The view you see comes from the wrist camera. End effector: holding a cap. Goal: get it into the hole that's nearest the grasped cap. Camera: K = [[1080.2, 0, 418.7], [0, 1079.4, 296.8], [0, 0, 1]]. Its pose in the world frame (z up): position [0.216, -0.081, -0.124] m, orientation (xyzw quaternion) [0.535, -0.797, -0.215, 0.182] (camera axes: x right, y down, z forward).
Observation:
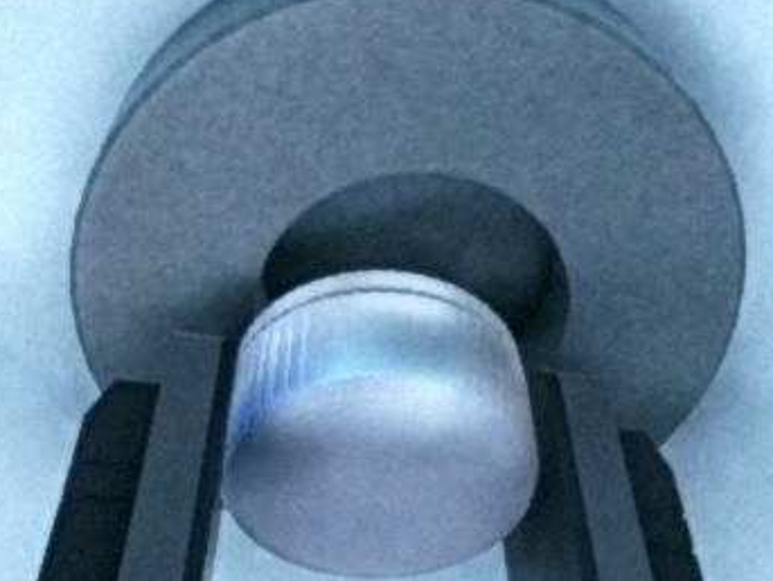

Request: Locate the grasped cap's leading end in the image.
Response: [378, 375]

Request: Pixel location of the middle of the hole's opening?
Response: [413, 313]

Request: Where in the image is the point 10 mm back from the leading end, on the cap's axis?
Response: [378, 443]

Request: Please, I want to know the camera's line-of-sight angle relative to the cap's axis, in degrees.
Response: 46

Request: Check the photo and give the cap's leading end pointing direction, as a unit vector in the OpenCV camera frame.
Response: [-0.03, -0.67, 0.74]

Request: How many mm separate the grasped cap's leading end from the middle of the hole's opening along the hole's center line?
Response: 3 mm

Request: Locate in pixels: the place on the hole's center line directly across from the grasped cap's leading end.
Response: [415, 328]

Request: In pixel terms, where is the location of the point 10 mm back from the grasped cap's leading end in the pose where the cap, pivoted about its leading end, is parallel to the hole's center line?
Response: [381, 431]

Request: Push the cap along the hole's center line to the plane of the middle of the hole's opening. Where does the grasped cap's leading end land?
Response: [377, 360]

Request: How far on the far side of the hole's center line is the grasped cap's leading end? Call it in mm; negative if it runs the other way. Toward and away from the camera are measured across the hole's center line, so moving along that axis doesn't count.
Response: 6

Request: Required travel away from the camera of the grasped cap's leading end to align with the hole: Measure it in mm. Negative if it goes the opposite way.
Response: -6

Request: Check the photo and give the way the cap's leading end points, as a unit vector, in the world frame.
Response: [0.15, -0.09, -0.99]

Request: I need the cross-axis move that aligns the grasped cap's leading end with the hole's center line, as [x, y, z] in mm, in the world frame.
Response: [4.4, -6.2, 0.0]

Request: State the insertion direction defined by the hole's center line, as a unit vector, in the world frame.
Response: [0.00, 0.00, -1.00]

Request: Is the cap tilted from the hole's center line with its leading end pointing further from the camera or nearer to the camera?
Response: nearer

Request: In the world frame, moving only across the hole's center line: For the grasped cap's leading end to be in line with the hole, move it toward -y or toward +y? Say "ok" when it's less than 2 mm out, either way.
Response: -y

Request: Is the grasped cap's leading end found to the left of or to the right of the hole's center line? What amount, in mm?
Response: 4 mm left

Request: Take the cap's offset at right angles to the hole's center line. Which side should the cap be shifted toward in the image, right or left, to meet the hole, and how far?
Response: Right, 4 mm
